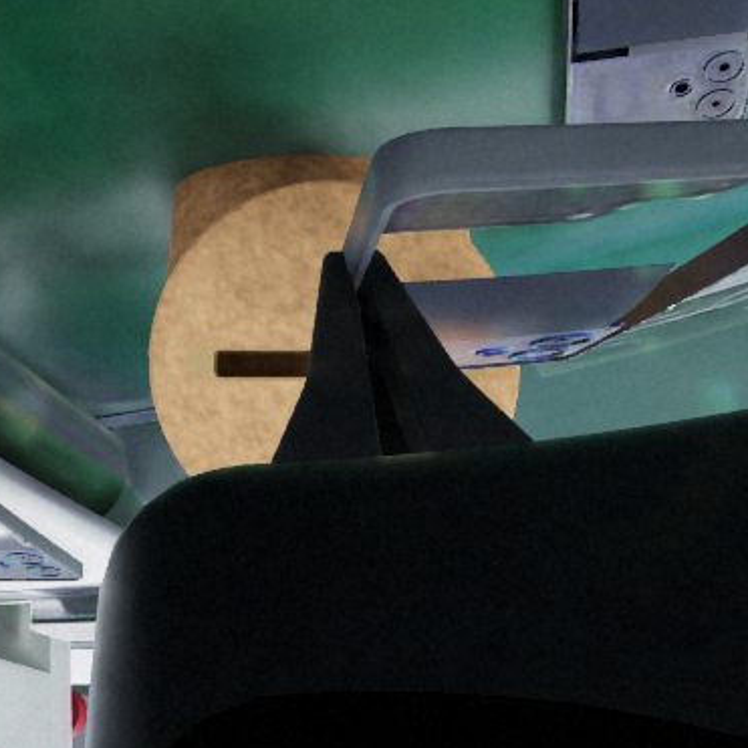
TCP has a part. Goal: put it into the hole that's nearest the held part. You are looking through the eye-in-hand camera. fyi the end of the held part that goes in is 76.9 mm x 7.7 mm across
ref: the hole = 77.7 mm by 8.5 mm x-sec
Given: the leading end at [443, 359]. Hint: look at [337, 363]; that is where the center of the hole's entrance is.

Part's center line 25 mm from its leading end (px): [460, 344]
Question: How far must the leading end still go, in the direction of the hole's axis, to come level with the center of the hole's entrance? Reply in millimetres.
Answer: Hard to tell when looking along the axis: about 24 to 55 mm. A look from the side would settle it.
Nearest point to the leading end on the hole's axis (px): [345, 362]
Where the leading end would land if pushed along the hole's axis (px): [424, 361]
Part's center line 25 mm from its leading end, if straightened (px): [461, 358]
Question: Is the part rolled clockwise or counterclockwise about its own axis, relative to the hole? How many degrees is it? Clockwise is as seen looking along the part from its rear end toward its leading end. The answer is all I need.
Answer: 2° counterclockwise
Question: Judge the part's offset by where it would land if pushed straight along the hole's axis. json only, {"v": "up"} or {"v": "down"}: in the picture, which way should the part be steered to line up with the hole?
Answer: {"v": "down"}
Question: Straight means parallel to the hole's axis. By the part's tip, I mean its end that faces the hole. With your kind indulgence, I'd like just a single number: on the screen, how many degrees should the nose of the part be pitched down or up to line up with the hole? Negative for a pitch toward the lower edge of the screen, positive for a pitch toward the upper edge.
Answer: +9°
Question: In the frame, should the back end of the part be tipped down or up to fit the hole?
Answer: down
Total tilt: 9°
